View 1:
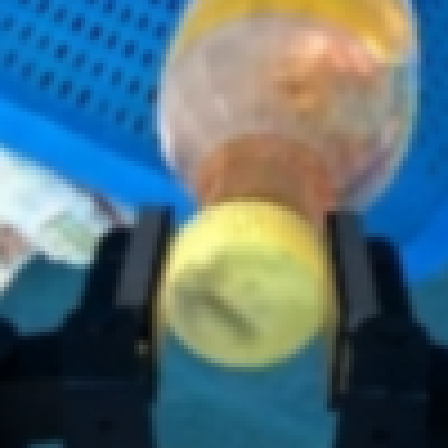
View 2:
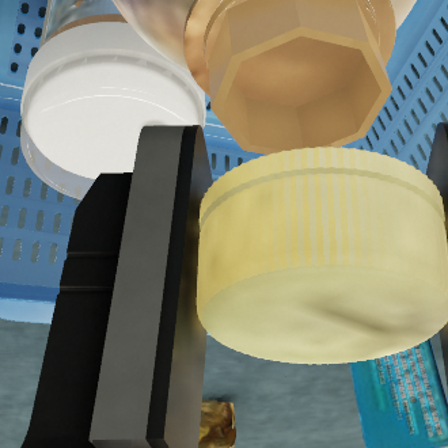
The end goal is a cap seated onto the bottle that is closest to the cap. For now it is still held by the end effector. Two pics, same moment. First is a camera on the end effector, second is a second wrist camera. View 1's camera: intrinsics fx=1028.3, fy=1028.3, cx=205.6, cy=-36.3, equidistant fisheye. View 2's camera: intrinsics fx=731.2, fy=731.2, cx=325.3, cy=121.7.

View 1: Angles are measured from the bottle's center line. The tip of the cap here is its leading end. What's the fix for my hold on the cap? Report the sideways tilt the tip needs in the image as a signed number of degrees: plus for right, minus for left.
6°
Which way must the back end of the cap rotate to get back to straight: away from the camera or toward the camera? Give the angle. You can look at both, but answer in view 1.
Away from the camera, 9°
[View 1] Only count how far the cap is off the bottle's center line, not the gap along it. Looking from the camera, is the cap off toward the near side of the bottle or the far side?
Near side
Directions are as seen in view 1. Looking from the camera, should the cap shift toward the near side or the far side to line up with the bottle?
Far side
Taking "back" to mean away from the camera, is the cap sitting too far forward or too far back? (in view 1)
too far forward
